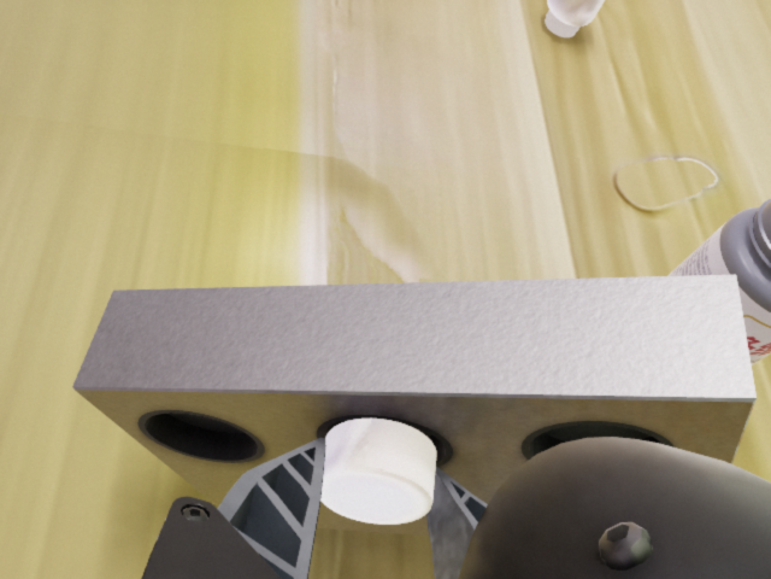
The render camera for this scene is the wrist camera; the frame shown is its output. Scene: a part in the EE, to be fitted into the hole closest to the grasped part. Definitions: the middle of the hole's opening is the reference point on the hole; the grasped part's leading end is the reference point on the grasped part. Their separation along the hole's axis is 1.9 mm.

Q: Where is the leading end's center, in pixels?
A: (380, 446)
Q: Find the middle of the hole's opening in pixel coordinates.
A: (384, 445)
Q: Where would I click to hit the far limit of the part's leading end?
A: (377, 473)
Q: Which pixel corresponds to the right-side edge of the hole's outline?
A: (445, 454)
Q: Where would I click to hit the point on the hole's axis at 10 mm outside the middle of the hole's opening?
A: (378, 483)
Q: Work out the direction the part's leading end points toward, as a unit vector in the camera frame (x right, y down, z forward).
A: [0.12, -0.74, 0.66]
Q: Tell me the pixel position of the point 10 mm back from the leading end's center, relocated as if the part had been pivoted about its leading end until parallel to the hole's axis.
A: (374, 486)
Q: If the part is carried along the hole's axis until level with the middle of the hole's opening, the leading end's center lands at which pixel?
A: (382, 439)
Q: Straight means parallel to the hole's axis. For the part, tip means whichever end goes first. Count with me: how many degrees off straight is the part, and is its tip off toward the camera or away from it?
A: 7.6 degrees, away from the camera.
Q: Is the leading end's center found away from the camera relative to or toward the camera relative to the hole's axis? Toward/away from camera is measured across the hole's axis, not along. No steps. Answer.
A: Toward
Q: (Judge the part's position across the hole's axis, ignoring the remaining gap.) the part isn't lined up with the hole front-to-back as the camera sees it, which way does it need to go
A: back, away from the camera
